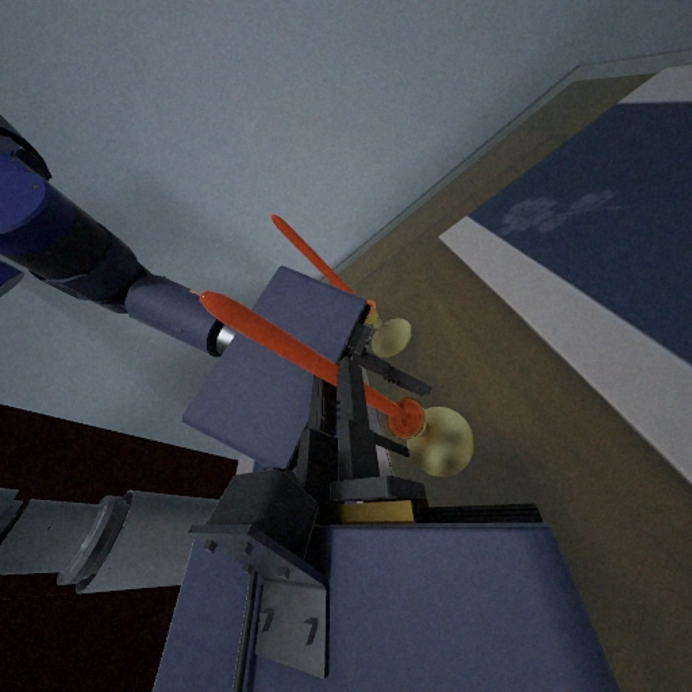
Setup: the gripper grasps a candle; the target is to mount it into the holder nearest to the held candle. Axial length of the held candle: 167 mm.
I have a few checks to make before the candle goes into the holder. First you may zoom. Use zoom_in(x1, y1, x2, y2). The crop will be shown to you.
zoom_in(330, 350, 470, 490)
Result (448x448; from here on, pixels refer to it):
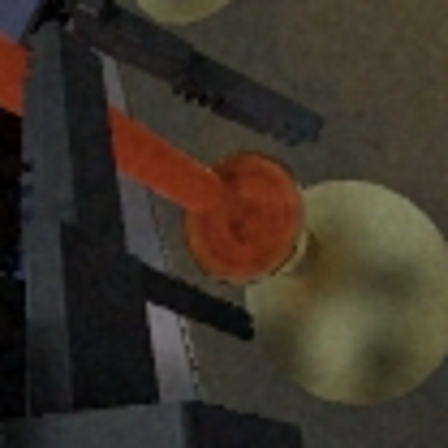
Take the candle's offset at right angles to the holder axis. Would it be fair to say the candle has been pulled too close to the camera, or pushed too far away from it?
pushed
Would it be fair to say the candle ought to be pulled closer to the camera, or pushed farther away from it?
pulled
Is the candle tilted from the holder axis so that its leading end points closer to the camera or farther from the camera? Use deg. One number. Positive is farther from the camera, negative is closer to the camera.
8
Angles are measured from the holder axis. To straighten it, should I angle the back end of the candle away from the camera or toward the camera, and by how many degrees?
Away from the camera, 8 degrees
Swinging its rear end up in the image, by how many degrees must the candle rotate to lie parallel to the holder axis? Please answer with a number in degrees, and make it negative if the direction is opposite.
1
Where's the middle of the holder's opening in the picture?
[239, 214]
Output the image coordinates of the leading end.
[203, 191]
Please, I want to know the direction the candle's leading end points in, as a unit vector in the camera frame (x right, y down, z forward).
[0.56, 0.44, 0.70]
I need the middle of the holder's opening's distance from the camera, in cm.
21.1 cm
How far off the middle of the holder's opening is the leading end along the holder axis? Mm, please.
6.9 mm
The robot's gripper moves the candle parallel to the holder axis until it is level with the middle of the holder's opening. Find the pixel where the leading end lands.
[216, 200]
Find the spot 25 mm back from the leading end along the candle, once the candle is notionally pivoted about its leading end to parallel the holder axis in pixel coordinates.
[151, 157]
